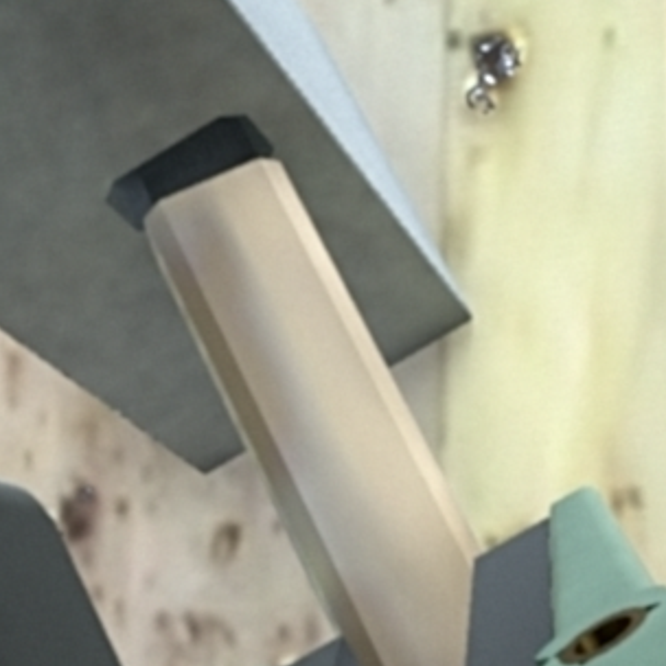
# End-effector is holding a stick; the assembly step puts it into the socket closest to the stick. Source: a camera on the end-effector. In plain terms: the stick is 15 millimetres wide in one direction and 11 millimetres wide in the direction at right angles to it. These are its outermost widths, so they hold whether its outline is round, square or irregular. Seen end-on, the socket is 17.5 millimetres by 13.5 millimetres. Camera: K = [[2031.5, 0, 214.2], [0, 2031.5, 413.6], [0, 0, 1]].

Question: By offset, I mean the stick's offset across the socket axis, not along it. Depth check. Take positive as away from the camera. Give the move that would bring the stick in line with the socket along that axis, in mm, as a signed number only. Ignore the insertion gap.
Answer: +4
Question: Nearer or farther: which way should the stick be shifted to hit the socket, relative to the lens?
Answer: Farther
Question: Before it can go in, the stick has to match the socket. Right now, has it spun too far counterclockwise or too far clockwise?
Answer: clockwise
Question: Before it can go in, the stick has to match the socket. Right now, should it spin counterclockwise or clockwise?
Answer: counterclockwise
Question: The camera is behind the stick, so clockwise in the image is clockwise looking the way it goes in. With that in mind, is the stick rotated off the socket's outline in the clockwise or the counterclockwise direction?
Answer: It's rotated off in the clockwise direction.
